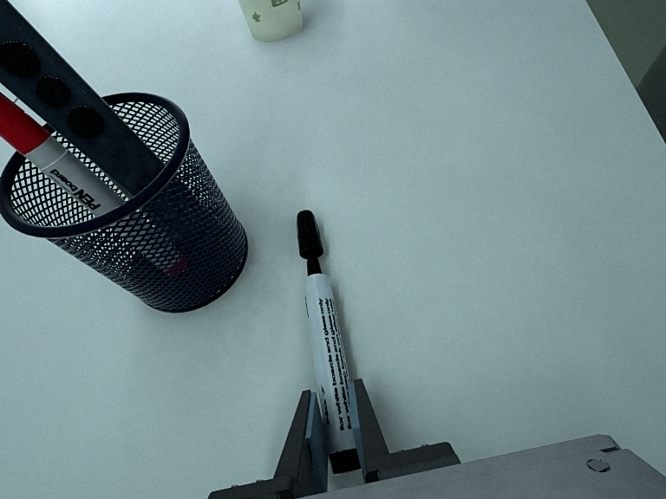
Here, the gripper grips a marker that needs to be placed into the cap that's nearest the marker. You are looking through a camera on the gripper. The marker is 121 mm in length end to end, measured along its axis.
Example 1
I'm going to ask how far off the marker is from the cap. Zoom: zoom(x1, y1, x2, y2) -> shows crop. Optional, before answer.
zoom(270, 220, 370, 320)
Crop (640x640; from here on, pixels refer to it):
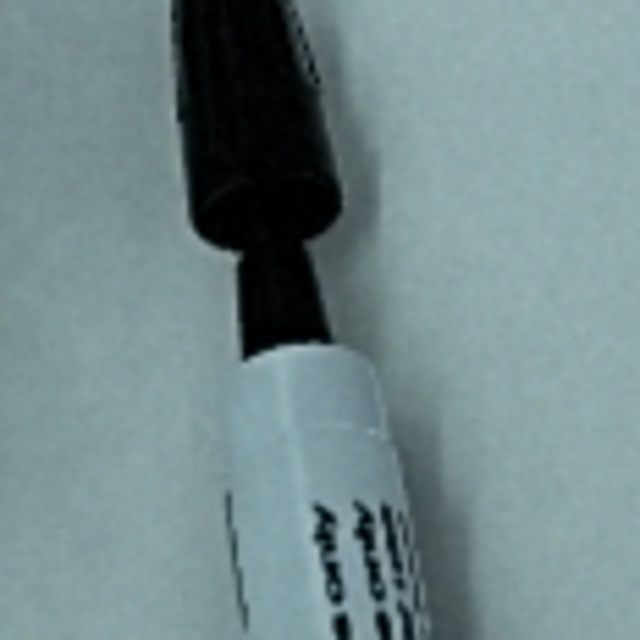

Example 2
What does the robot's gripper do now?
It's lined up and straight, so slide it straight in.

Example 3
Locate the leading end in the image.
(265, 214)

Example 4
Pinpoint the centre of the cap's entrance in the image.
(269, 214)

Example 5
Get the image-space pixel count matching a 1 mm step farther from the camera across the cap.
5.2

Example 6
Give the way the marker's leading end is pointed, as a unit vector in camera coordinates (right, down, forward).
[-0.17, -0.82, 0.55]

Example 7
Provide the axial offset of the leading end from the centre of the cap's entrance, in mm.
0.9

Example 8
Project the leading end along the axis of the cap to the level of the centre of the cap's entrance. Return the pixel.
(264, 206)

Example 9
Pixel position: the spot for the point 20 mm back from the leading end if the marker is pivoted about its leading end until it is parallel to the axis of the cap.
(296, 389)
